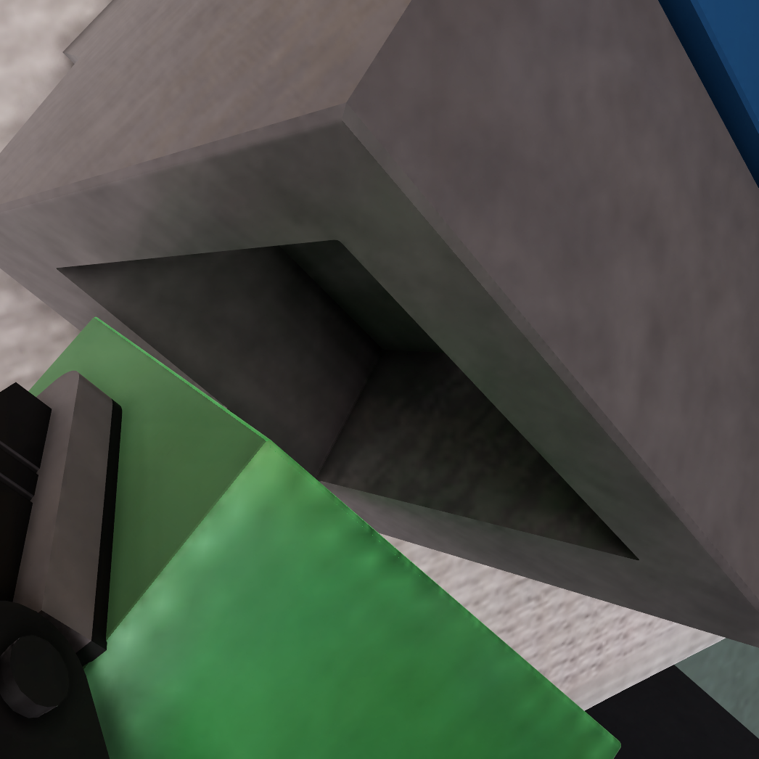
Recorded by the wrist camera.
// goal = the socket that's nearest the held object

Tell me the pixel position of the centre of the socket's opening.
[322, 401]

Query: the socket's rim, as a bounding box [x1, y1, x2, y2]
[55, 239, 640, 561]

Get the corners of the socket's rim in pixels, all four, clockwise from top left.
[55, 268], [338, 239], [640, 561], [314, 479]

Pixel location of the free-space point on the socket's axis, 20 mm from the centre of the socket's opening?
[251, 531]

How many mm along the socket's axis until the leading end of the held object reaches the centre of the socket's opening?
11.8 mm

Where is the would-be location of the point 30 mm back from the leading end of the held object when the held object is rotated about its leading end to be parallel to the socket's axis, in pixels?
[208, 723]

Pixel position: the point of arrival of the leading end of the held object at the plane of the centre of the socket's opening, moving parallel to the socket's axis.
[362, 425]

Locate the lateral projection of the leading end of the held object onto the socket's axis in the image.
[281, 476]

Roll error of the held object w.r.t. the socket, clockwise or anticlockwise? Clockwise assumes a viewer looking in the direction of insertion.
Anticlockwise

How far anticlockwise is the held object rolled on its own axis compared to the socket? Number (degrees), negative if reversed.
3

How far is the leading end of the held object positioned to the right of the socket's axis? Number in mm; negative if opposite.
6.4

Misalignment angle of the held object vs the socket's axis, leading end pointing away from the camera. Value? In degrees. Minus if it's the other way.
-10

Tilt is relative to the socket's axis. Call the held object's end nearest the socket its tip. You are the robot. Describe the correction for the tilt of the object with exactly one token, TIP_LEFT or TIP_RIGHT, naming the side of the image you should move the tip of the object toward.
TIP_LEFT

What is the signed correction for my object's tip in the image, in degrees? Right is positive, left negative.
-10°

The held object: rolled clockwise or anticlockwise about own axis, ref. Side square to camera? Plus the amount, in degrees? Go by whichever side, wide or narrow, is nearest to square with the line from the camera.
Clockwise, 36 degrees

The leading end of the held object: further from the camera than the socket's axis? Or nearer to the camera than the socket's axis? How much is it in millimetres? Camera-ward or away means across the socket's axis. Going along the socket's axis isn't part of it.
Further, 0.7 mm
